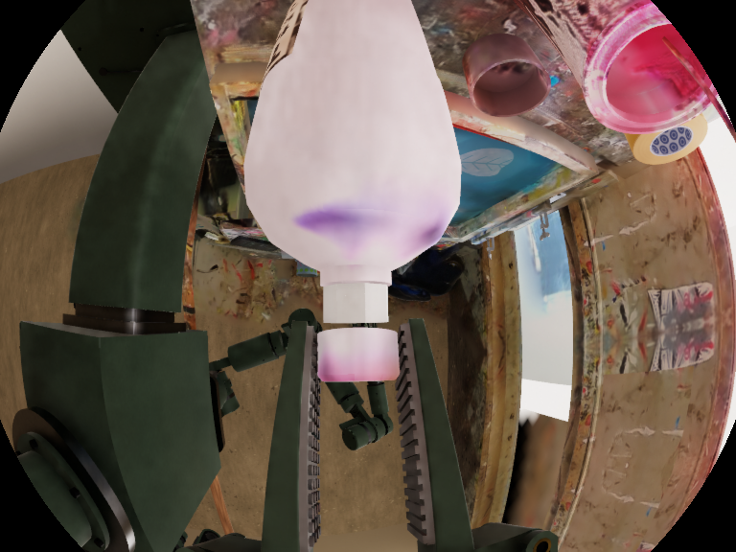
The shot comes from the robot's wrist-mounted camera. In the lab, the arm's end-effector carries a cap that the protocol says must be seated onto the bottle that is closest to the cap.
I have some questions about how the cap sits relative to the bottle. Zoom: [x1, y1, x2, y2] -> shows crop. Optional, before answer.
[300, 280, 430, 410]
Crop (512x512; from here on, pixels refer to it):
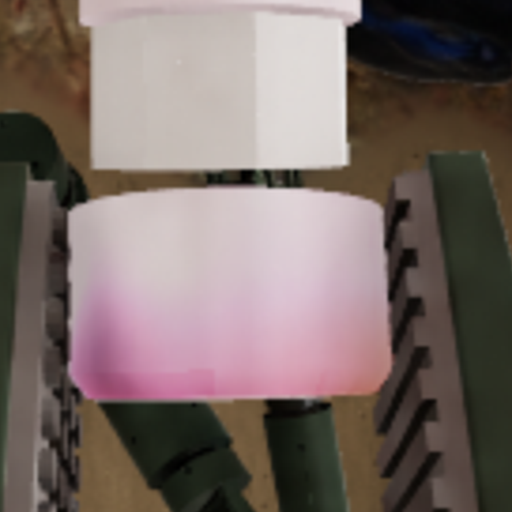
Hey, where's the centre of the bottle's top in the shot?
(222, 167)
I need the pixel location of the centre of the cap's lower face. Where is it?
(226, 218)
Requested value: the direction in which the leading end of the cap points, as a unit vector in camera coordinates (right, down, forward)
[-0.03, -0.92, 0.39]
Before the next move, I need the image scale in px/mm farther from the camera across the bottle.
0.2
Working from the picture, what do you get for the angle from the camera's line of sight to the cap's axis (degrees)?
80
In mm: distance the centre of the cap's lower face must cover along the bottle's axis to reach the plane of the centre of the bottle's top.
4.5 mm
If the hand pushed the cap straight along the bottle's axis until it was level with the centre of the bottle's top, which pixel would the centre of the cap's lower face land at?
(225, 167)
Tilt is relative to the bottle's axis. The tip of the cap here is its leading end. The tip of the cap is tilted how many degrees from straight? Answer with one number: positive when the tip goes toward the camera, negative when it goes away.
-14°
